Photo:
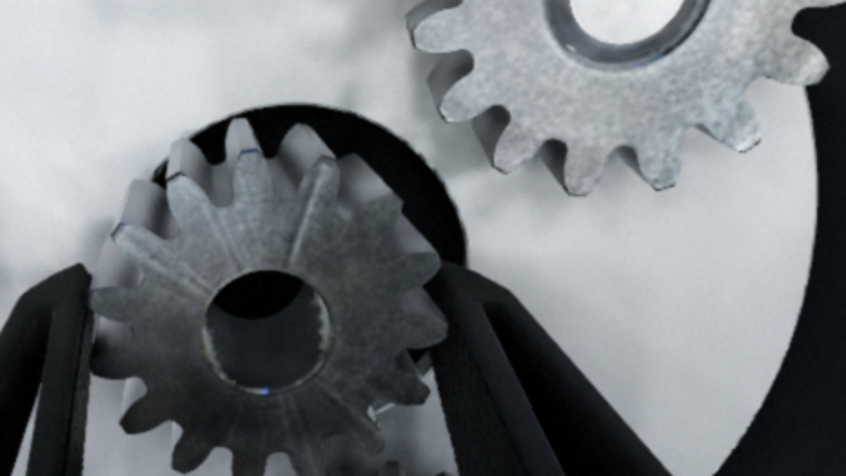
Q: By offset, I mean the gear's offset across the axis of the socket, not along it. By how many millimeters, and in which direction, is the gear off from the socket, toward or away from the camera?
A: 1.4 mm toward the camera

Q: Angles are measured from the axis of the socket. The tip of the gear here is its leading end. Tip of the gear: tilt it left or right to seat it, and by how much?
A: Right by 9°

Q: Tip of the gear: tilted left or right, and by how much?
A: Left by 9°

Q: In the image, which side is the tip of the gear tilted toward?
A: Left

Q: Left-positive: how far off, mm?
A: 5.6 mm

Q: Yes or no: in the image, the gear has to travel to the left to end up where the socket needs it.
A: No

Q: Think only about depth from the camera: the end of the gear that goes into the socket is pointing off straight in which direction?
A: Away from the camera
